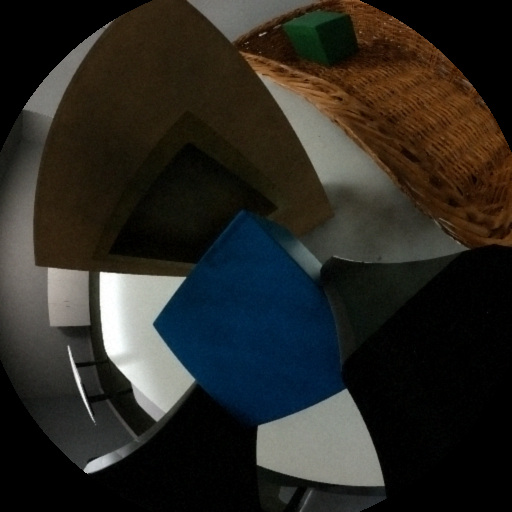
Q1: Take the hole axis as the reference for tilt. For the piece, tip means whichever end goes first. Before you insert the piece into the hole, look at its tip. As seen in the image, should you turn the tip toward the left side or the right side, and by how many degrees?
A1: The right side, 19 degrees
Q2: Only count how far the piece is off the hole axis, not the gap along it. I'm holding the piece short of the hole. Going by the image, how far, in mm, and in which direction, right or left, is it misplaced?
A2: 6.4 mm, right
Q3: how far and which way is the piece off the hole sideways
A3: 6.4 mm right
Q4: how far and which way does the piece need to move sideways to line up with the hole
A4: 6.4 mm left
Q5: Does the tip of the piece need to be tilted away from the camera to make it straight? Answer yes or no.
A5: yes
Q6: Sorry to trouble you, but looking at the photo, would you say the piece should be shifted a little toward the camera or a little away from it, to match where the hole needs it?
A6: toward
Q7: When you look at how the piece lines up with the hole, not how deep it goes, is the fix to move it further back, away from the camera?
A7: No
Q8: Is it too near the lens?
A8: No
